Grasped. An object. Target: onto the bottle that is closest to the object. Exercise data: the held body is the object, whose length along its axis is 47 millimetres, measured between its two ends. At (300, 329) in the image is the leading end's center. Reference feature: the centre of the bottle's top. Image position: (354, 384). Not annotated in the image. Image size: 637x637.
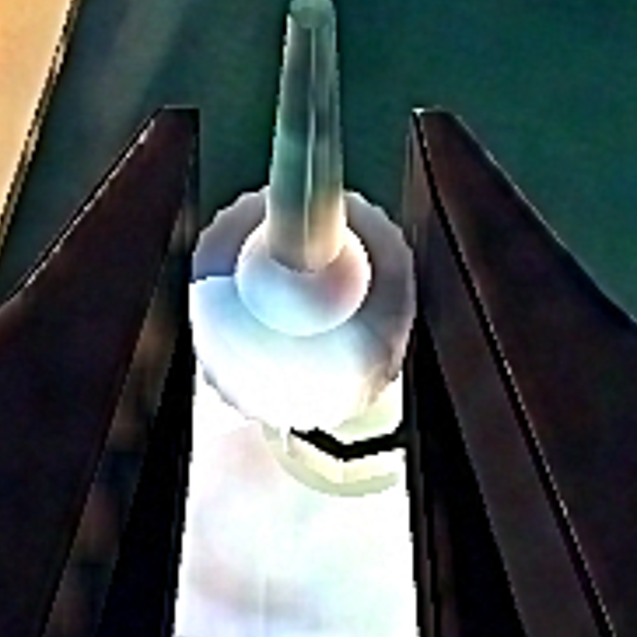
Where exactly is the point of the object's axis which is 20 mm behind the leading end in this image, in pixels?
(304, 224)
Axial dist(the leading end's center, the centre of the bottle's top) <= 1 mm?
No
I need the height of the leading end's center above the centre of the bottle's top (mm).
3
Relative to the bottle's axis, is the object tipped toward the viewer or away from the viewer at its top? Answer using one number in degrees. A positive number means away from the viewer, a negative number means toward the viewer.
2
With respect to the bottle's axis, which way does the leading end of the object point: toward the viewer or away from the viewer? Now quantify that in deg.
2 degrees toward
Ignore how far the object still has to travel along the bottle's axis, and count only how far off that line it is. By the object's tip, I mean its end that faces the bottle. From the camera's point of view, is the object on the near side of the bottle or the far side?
The far side.
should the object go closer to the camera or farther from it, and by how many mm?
closer to the camera, 3 mm
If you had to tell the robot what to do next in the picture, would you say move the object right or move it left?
I'd say move it right.
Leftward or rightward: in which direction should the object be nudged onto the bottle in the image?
Rightward
